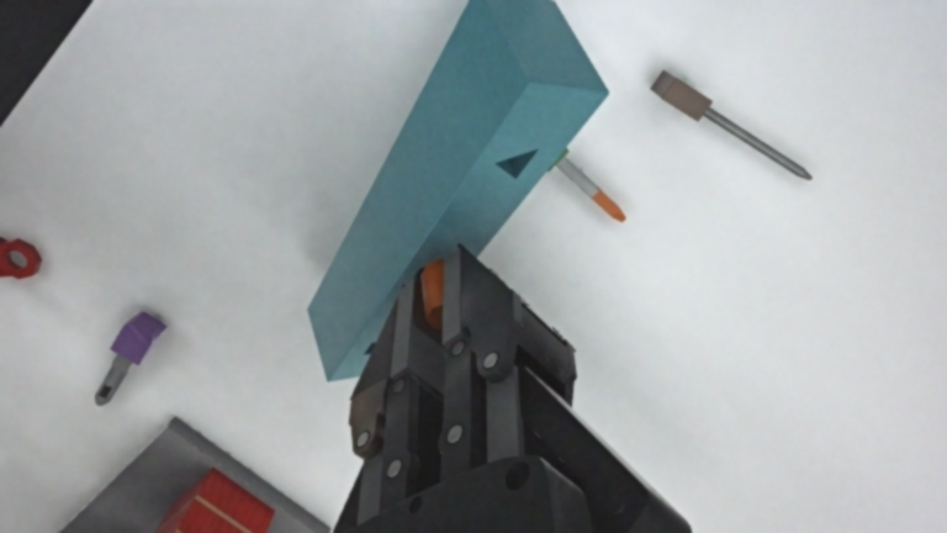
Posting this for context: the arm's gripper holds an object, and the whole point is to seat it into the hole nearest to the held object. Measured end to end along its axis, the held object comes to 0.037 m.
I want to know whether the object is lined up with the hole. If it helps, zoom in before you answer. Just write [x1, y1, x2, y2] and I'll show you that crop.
[370, 200, 500, 330]
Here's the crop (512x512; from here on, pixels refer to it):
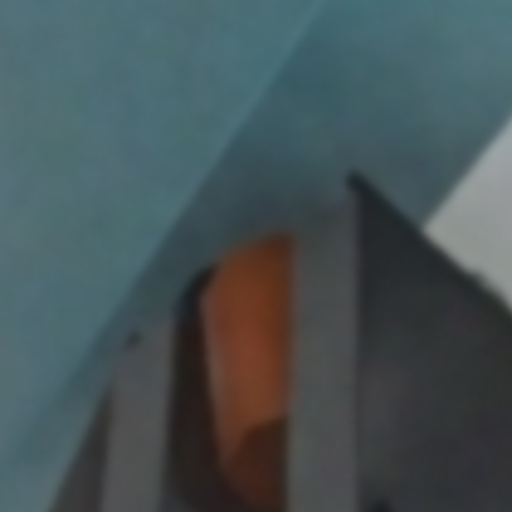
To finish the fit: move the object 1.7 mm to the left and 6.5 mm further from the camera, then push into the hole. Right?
No. Swing the object's back end 9.1 degrees to the right and 19.1 degrees further from the camera, pivoting on its leading end. Then make that move, and push it straight in.
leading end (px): (284, 288)
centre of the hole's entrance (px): (260, 286)
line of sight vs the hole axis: 64.5 degrees
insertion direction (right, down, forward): [-0.35, -0.84, 0.42]
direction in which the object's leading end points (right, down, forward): [-0.14, -0.71, 0.69]
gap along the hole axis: 4.0 mm
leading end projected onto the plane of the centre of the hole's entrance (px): (267, 244)
